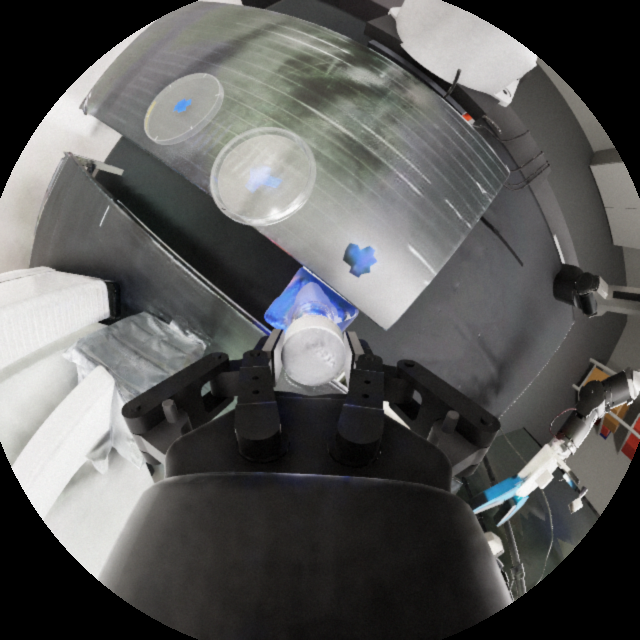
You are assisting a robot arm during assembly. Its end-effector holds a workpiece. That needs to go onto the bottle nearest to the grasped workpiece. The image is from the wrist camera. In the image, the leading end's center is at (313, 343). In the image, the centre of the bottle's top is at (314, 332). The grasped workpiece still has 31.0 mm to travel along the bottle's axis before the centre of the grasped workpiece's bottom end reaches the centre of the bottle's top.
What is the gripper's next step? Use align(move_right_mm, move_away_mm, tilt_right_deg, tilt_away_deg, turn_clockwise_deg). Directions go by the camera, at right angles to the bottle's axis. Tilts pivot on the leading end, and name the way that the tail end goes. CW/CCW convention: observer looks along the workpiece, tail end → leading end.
align(0.2, 3.1, 0, -1, 0)
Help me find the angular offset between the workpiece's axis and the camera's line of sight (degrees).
23 degrees
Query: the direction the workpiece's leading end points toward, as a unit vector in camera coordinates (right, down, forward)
[-0.02, -0.30, 0.95]
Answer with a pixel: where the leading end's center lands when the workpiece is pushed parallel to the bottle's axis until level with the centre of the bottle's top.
(313, 328)
